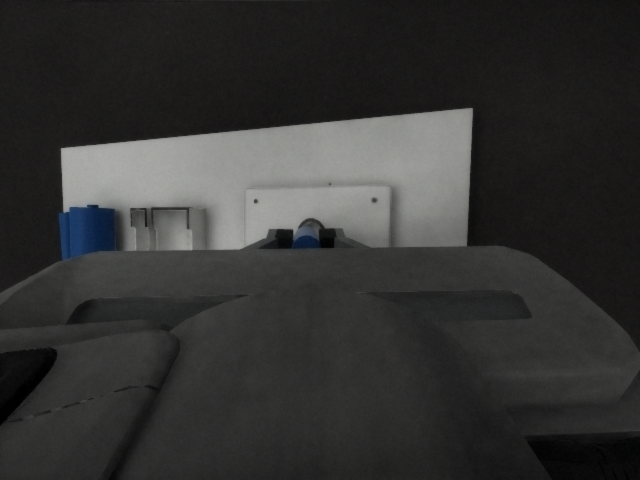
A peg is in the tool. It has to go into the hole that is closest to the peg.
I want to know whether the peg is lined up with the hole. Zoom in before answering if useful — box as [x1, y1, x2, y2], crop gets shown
[250, 180, 350, 280]
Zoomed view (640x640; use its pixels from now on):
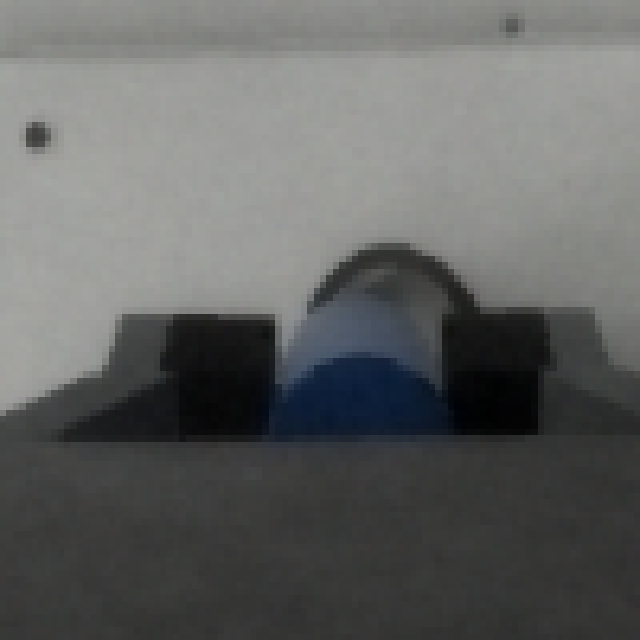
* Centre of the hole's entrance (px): (391, 342)
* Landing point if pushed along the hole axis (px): (389, 364)
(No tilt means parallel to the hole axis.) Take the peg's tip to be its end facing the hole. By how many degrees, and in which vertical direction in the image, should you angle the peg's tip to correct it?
8° down
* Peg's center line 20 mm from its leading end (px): (358, 398)
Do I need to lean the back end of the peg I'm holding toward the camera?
No.
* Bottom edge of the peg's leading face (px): (367, 441)
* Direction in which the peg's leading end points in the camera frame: [-0.05, -0.15, 0.99]
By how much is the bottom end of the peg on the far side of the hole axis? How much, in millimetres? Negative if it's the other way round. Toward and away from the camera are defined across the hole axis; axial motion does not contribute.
0
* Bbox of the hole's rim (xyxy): [320, 266, 463, 418]
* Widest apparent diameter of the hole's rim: 152 px
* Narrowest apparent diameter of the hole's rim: 141 px
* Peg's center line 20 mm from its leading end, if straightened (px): (284, 379)
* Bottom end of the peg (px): (358, 368)
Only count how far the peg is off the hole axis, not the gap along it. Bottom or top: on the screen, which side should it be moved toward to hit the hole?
top
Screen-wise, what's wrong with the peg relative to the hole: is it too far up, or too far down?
It's too far down on the screen.
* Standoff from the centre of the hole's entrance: 10 mm
